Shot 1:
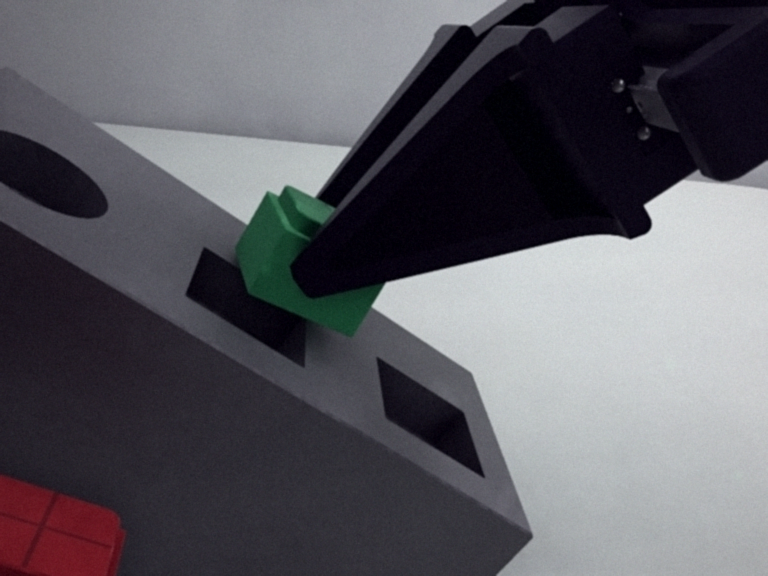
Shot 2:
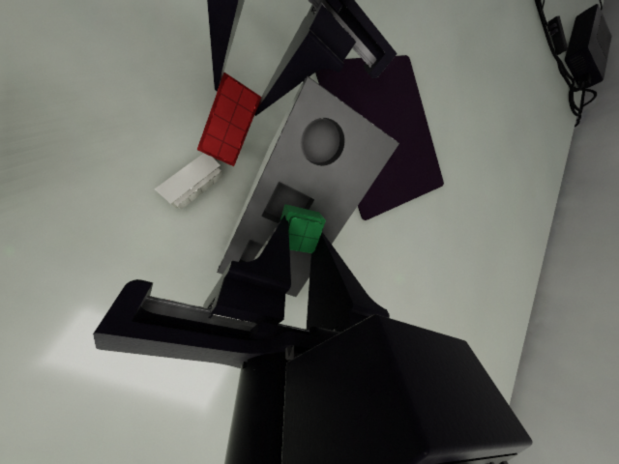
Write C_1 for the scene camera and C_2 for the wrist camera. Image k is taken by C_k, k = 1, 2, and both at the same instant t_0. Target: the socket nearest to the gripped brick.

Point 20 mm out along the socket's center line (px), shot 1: (296, 244)
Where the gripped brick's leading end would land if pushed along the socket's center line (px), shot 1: (283, 302)
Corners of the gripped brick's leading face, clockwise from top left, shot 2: (284, 203), (319, 212), (308, 243), (275, 237)
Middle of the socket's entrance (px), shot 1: (251, 304)
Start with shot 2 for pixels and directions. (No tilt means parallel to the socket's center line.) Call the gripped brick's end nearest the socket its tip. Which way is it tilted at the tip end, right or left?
left
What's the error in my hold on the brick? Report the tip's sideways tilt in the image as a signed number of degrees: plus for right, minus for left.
-7°
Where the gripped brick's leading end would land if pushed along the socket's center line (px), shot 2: (296, 223)
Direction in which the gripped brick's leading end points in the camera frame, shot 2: [-0.25, -0.40, 0.88]
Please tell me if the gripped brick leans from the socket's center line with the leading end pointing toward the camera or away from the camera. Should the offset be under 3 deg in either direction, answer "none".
none
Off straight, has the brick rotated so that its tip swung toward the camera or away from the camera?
Away from the camera
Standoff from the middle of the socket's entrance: 4 mm
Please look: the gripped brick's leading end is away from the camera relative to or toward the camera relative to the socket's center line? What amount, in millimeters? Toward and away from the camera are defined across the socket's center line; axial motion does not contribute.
Away, 16 mm
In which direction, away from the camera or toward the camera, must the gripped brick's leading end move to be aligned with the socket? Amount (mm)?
Toward, 16 mm
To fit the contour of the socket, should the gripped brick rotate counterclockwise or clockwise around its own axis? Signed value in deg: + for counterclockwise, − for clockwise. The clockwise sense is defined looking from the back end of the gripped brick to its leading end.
-11
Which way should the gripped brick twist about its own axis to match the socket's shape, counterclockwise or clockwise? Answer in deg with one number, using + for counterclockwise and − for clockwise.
-11
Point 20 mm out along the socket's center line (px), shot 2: (289, 217)
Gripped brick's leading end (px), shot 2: (297, 225)
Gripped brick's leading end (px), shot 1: (291, 291)
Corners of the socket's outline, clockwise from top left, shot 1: (203, 246), (306, 311), (304, 368), (184, 295)
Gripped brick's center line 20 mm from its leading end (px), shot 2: (302, 234)
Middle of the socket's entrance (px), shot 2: (288, 207)
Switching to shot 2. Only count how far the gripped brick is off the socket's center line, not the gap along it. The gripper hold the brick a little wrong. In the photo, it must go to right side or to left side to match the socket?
Left side
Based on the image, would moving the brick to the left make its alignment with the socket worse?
No
